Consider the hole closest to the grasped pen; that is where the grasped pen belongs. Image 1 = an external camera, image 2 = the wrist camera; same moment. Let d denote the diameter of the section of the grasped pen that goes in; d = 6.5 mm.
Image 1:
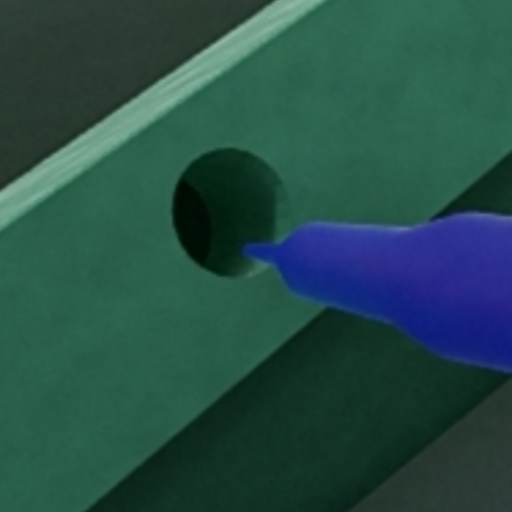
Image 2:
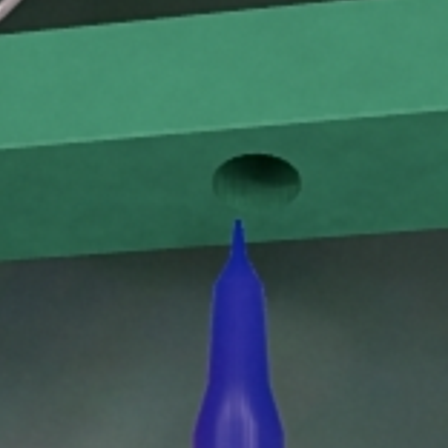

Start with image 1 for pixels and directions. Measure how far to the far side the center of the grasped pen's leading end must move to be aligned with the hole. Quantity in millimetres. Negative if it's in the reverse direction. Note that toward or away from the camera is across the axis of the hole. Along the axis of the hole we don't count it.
1.3
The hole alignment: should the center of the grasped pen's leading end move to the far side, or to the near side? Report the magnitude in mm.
Far side, 1.3 mm
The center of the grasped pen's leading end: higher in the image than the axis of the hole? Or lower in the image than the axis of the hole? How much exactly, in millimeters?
Lower, 3.2 mm
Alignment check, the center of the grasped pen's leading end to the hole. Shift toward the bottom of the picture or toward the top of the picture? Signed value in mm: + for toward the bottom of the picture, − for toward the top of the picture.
-3.2
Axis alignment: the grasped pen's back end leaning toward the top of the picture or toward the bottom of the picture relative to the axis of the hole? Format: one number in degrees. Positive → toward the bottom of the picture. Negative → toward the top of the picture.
11
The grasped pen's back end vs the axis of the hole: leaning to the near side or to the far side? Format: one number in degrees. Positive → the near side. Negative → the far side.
-5
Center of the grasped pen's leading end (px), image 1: (247, 250)
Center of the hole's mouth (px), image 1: (232, 212)
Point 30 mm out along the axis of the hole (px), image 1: (431, 168)
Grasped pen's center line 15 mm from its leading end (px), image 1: (360, 269)
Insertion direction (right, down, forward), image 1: [-0.62, 0.09, 0.78]
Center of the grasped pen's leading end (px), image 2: (238, 220)
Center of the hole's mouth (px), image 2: (256, 184)
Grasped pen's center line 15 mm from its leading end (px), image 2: (238, 336)
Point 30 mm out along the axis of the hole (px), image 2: (252, 399)
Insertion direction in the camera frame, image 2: [0.02, -0.82, 0.57]
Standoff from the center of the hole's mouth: 3.6 mm
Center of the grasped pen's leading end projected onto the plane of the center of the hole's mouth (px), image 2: (239, 198)
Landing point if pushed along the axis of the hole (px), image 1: (227, 253)
